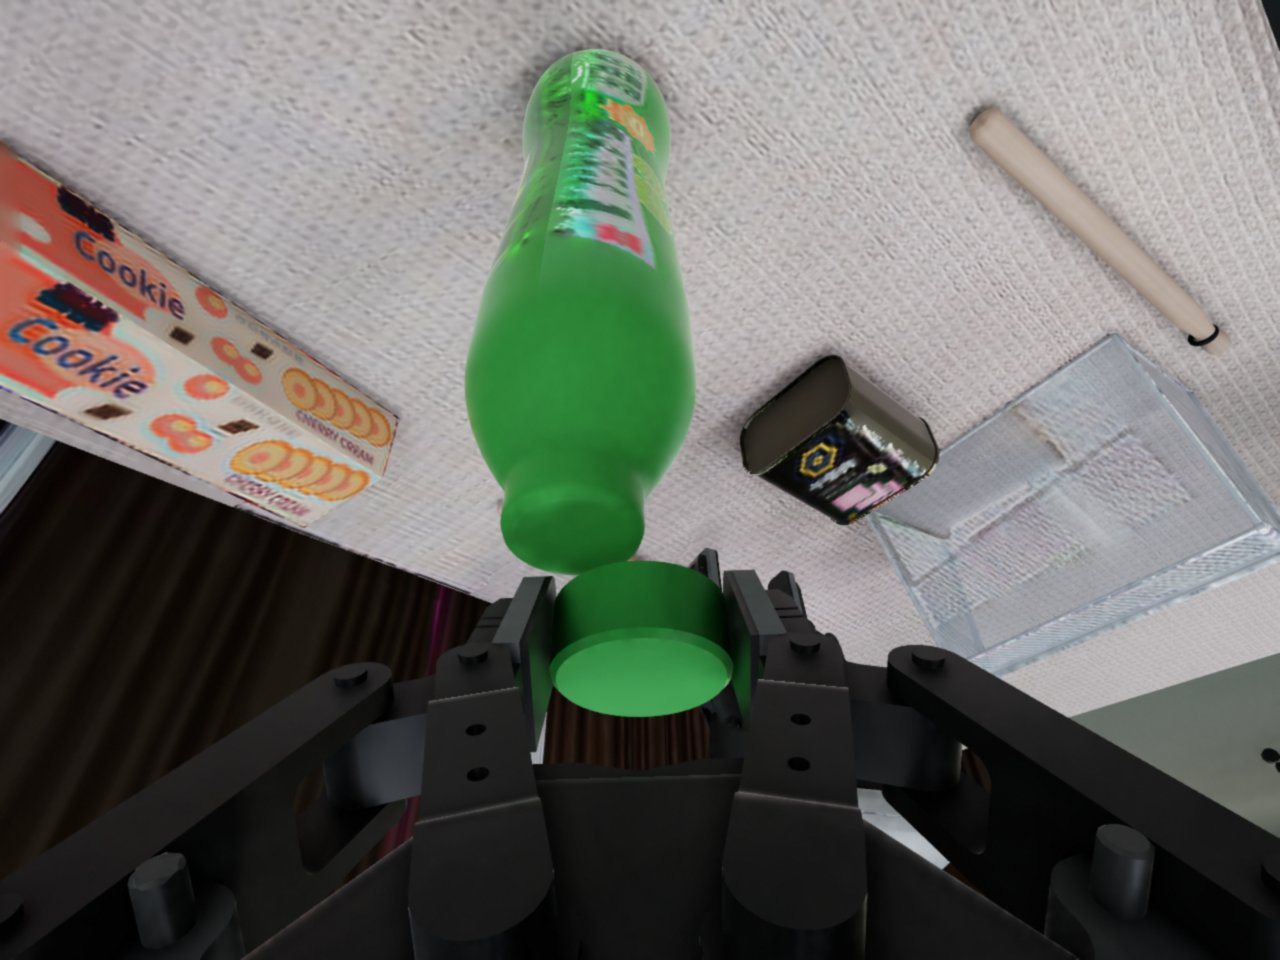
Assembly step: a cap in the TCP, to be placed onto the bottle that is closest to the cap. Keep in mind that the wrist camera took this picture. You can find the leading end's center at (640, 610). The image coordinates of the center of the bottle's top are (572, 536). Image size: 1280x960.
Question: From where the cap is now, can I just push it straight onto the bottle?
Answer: No. Shift the cap 16.2 mm left and 10.4 mm to the near side. Then guide it straight on.
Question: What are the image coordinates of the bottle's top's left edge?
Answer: (500, 535)
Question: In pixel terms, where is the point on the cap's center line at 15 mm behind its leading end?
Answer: (641, 670)
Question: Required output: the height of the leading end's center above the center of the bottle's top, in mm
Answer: 13.3 mm
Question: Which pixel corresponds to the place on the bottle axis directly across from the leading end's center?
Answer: (569, 585)
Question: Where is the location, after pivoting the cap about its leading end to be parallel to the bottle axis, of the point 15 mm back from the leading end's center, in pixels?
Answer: (640, 670)
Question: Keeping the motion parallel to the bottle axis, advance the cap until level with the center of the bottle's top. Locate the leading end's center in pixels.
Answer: (639, 563)
